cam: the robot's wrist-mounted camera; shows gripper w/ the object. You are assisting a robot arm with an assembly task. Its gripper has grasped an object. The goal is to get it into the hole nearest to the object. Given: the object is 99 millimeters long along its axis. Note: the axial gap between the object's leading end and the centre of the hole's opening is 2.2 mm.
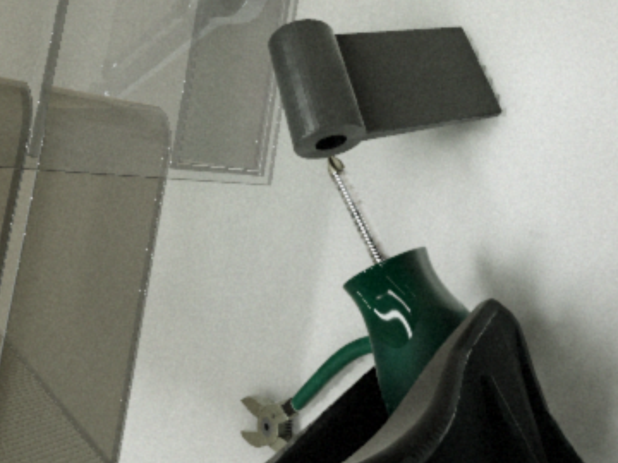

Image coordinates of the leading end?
[330, 156]

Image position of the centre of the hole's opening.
[330, 142]

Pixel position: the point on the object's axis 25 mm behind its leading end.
[361, 221]

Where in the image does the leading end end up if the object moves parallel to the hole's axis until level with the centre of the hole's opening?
[328, 150]

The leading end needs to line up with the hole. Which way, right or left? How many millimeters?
1.6 mm right

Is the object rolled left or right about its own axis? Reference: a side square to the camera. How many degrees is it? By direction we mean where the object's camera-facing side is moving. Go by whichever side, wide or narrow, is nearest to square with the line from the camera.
Can't tell exactly from this view: somewhere between 20° left and 25° right. I'd look again from closer, or from another side.

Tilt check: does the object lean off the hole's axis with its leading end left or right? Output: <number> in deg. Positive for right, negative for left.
-9

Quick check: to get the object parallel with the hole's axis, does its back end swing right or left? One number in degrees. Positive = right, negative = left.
-9

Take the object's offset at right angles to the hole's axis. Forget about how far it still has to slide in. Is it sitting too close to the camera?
No

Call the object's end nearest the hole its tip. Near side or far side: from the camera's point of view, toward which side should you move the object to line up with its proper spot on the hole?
Near side
